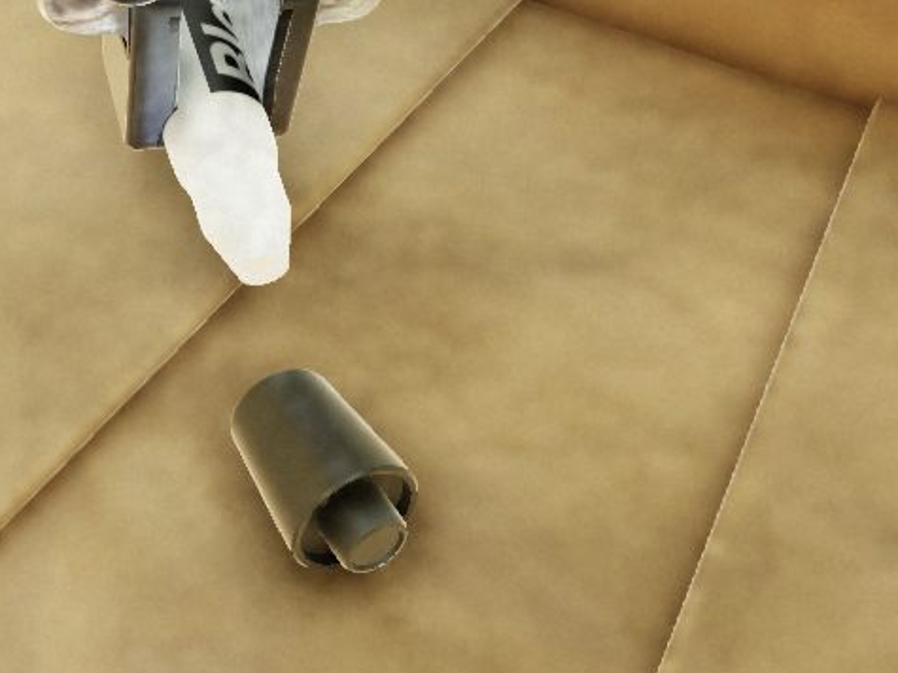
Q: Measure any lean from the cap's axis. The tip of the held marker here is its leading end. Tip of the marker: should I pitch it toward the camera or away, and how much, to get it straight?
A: Toward, 11°

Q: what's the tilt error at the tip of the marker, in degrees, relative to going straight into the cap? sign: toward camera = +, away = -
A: -11°

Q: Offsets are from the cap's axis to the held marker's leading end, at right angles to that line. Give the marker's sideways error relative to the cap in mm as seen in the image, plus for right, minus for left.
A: +10 mm

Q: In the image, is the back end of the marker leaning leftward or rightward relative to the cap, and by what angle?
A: Rightward, 16°

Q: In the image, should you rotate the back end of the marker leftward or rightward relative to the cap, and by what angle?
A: Leftward, 16°

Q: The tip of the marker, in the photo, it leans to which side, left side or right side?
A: left
